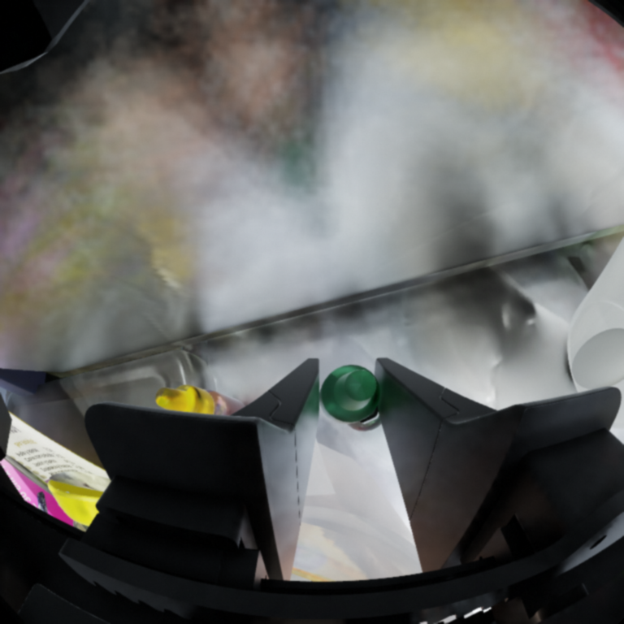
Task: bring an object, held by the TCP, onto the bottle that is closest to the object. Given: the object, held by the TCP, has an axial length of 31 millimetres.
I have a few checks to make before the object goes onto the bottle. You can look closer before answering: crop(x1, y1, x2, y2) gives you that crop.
crop(290, 340, 410, 460)
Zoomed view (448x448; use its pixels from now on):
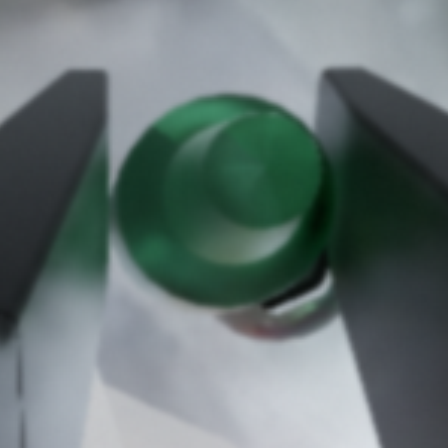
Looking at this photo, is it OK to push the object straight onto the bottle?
Not yet. Tilt the object's rear end 14 degrees left, pivoting on its bottom. Move the object 5 mm right and 1 mm down in the image. Then guide it straight on.
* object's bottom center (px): [209, 215]
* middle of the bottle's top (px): [267, 236]
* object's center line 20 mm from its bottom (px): [230, 184]
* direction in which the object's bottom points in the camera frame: [0.02, 0.40, 0.92]
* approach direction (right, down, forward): [0.26, 0.39, 0.88]
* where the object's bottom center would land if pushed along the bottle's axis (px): [225, 228]
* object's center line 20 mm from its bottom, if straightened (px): [173, 184]
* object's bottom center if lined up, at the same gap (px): [255, 224]
